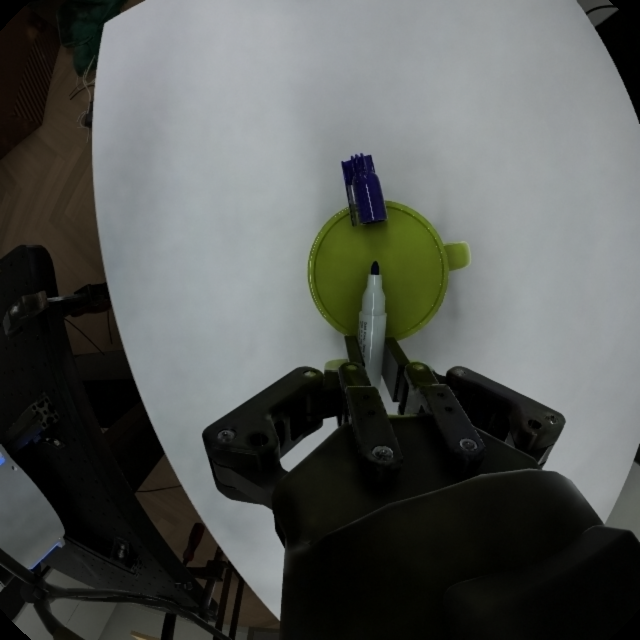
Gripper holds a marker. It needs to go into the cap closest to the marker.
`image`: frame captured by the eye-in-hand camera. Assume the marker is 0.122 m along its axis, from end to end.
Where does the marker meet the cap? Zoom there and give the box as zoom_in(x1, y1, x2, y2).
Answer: zoom_in(300, 200, 430, 330)
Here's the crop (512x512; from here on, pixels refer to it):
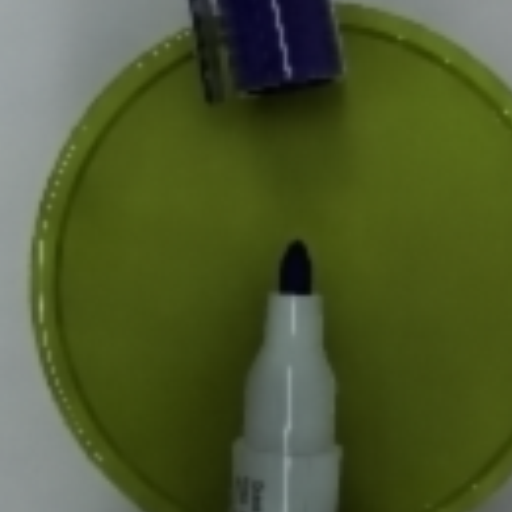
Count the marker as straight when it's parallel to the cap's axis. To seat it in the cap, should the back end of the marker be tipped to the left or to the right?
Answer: right
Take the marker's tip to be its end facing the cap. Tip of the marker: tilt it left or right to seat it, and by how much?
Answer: Left by 11.9°
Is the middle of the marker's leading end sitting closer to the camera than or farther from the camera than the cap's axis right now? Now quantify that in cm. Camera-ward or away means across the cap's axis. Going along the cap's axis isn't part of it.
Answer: Unclear from this view: probably between 1.40 cm closer and 0.90 cm farther. I'd look again from closer, or from another side.
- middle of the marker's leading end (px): (297, 239)
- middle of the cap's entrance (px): (291, 86)
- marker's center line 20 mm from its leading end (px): (290, 384)
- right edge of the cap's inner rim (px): (339, 78)
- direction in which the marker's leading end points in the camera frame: [0.02, -0.98, -0.21]
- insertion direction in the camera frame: [-0.19, -0.96, -0.19]
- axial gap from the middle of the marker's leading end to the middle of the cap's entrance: 2.09 cm
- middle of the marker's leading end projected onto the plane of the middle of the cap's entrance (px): (269, 89)
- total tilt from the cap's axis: 12.0 degrees
